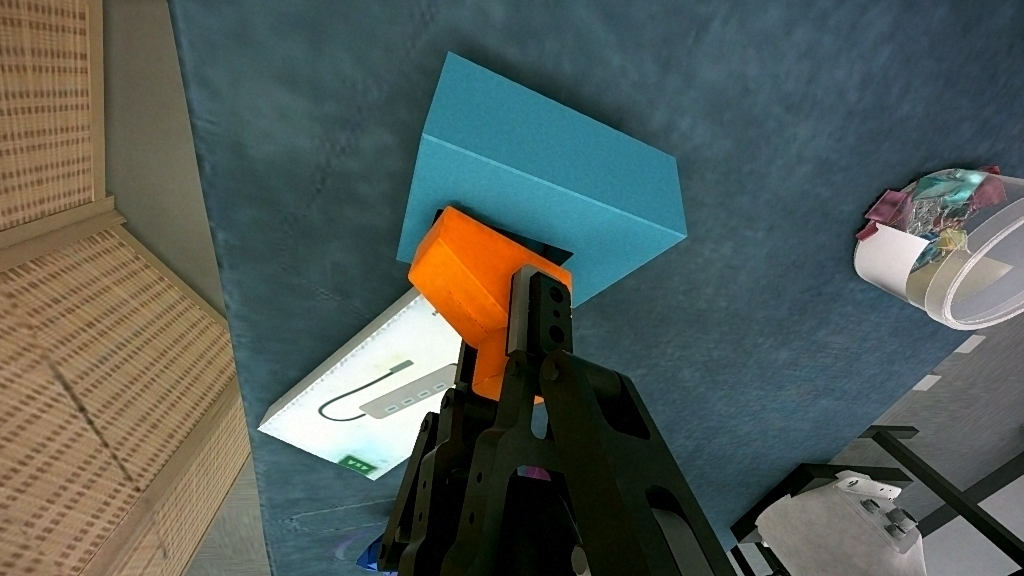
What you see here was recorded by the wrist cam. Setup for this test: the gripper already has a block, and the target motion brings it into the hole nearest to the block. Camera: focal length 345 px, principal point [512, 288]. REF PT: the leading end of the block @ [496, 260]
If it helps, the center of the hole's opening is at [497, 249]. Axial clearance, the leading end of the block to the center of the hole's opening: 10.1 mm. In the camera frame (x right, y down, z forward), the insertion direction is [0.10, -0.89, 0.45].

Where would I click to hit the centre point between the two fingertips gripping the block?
[511, 308]

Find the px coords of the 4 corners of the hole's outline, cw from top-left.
[437, 208], [574, 253], [543, 281], [424, 246]

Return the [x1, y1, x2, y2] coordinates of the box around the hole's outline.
[424, 208, 574, 281]

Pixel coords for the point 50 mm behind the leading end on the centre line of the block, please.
[479, 363]

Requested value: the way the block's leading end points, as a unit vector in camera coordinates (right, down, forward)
[0.10, -0.80, 0.59]

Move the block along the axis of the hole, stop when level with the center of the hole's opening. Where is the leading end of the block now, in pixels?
[498, 241]

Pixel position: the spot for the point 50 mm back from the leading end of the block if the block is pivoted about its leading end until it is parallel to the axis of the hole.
[480, 369]

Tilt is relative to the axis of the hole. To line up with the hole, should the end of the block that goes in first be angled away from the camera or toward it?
toward

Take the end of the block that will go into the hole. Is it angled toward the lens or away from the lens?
Away from the lens

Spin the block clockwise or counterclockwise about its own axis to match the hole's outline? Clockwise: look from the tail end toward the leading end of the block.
counterclockwise

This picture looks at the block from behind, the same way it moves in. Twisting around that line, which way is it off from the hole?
Clockwise.

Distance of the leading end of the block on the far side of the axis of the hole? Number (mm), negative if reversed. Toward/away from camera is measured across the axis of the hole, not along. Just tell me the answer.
-7.0

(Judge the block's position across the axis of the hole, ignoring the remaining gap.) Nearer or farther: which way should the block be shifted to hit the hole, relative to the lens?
Farther

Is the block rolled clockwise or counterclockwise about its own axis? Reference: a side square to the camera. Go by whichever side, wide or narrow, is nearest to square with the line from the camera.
clockwise
